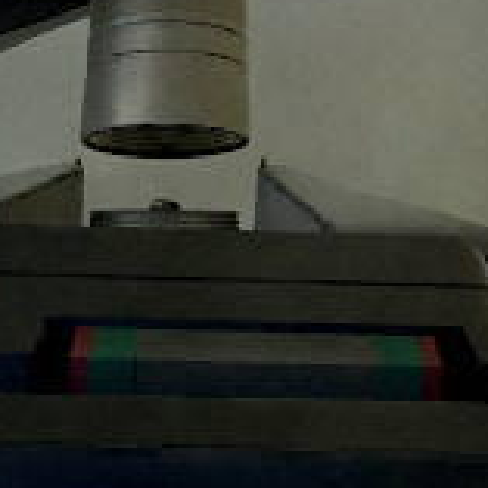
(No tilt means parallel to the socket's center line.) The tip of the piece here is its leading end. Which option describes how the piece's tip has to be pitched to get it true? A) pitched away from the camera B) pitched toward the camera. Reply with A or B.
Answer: A
